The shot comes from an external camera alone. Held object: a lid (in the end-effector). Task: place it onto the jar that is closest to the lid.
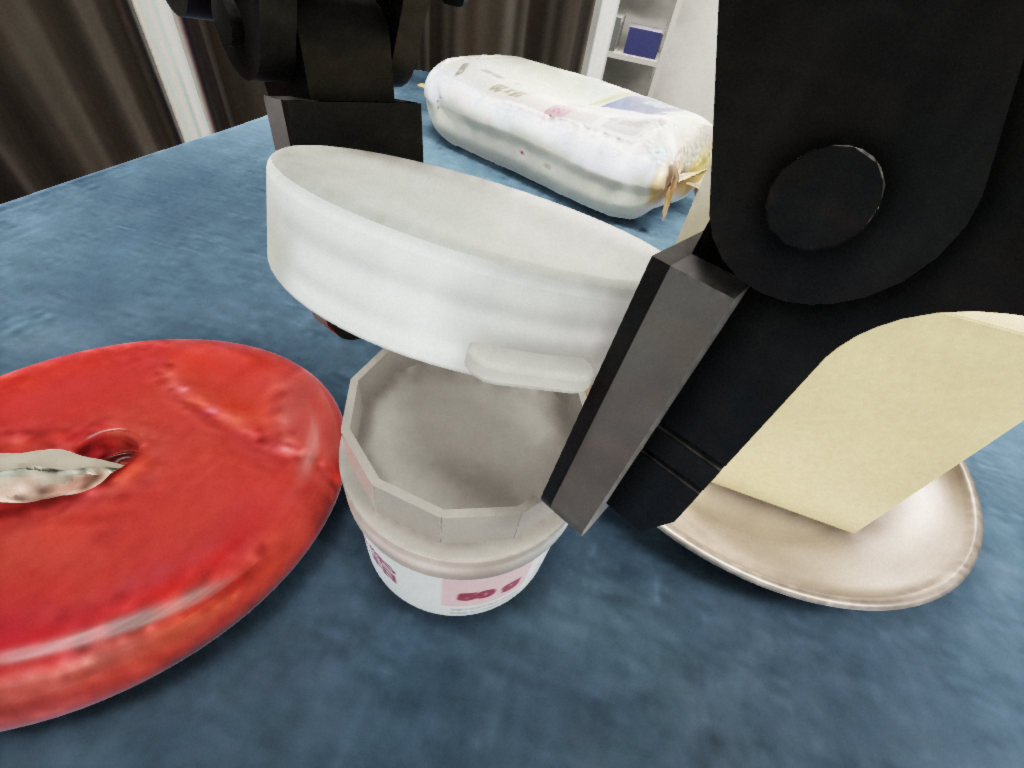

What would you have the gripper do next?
Swing the lid's top 8° left and 14° closer to the camera, pivoting on its bottom. Move the lid 1 mm right. Then guide it straight on.
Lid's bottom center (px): (477, 284)
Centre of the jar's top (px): (473, 402)
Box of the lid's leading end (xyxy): [267, 221, 652, 388]
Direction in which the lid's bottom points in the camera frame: [-0.27, 0.82, 0.49]
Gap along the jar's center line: 25 mm
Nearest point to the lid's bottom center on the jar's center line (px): (486, 286)
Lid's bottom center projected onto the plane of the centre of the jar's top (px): (466, 400)
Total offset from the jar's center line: 1 mm
